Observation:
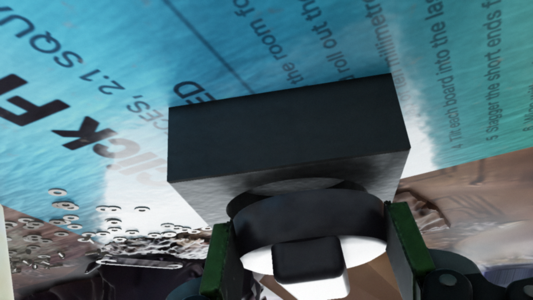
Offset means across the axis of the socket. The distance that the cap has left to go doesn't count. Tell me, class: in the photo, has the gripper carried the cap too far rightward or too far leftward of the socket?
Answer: It has carried it too far rightward.

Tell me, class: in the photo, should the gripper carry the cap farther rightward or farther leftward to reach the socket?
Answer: It should carry it farther leftward.

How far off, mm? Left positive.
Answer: -3.9 mm

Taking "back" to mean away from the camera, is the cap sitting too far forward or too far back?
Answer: too far forward

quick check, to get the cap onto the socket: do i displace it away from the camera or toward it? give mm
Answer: away from the camera, 10.6 mm

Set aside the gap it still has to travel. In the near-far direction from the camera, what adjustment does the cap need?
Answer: Move it farther from the camera.
